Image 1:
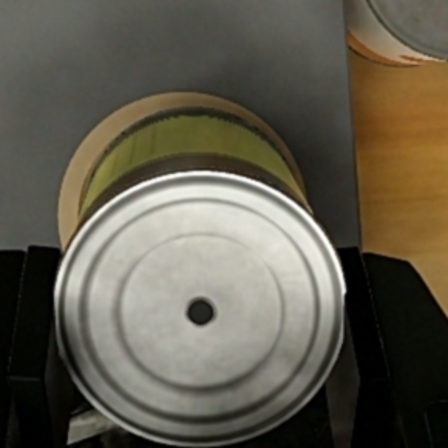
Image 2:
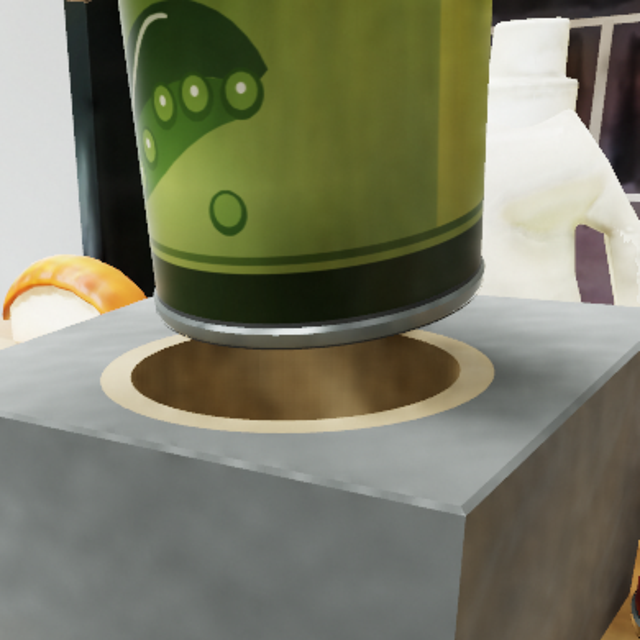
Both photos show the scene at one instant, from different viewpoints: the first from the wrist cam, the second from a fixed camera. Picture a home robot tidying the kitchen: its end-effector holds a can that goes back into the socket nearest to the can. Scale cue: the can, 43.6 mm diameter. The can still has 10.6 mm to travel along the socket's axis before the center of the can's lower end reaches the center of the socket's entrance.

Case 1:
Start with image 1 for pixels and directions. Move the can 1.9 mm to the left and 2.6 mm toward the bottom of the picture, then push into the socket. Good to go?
Not yet. Swing the can's tail end 7° toward the top of the picture, pivoting on its leading end. Then make that move, and push it straight in.
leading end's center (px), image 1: [192, 211]
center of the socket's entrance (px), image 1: [183, 217]
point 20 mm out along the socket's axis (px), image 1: [182, 231]
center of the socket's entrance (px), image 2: [290, 367]
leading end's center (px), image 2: [313, 288]
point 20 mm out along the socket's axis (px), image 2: [291, 219]
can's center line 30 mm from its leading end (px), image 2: [302, 47]
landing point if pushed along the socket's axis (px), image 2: [312, 364]
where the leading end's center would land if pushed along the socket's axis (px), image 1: [192, 205]

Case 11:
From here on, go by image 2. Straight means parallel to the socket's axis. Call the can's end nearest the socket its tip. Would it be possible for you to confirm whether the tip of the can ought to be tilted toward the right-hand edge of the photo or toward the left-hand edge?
It ought to be tilted toward the left-hand edge.
